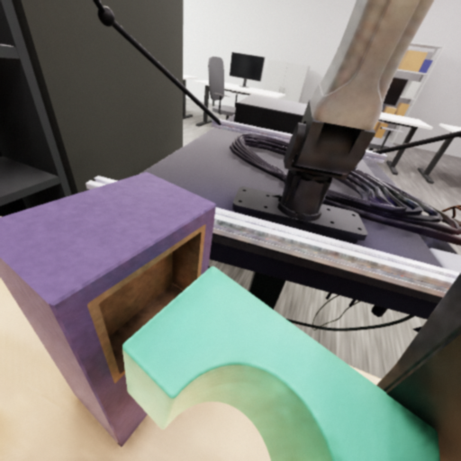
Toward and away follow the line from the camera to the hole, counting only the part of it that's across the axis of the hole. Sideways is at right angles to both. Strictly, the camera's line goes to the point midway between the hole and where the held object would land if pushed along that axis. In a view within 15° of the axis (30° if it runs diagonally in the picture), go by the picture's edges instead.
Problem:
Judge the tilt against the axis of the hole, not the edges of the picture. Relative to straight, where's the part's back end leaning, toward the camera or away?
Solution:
It's leaning away from the camera.
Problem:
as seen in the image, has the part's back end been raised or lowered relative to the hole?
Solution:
it's been lowered.
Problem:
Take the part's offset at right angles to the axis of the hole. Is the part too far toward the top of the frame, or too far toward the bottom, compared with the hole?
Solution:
Too far toward the bottom
